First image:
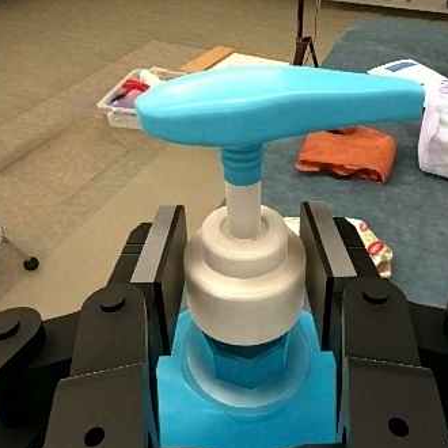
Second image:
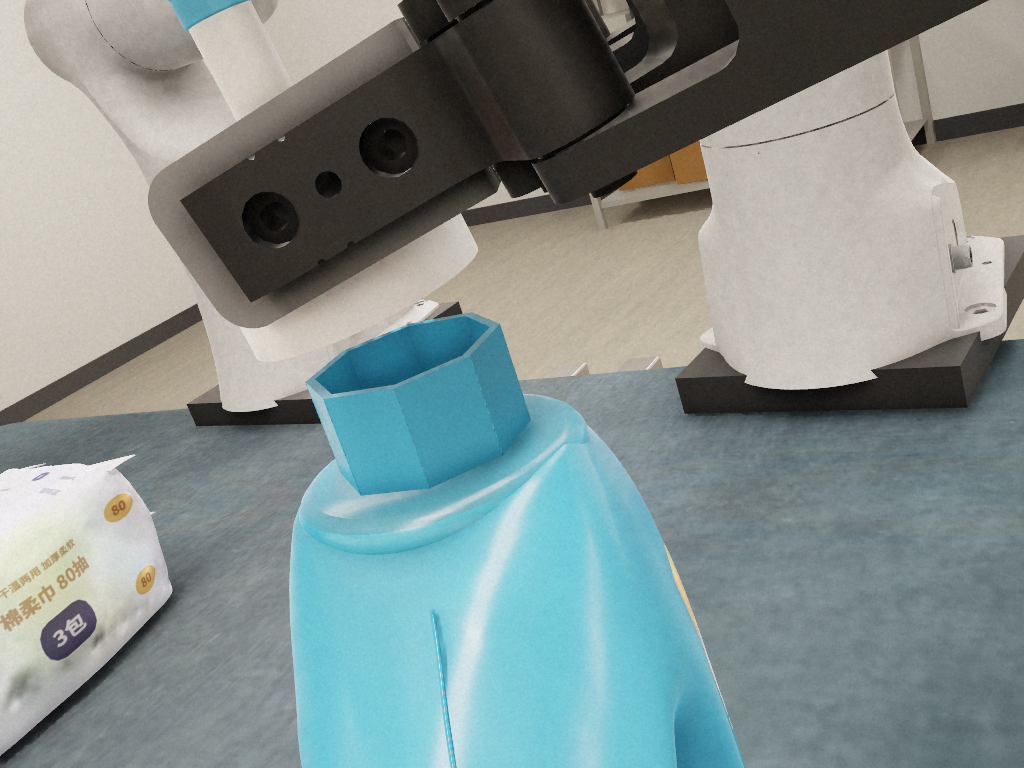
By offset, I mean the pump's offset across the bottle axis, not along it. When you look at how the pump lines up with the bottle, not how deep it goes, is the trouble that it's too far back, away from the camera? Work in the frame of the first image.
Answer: Yes
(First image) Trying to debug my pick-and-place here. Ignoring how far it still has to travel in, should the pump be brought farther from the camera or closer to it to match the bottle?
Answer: Closer
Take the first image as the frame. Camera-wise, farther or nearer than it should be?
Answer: Farther
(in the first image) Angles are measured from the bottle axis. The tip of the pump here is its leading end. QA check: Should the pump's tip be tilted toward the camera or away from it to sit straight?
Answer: The tip should be tilted 7° away from the camera.
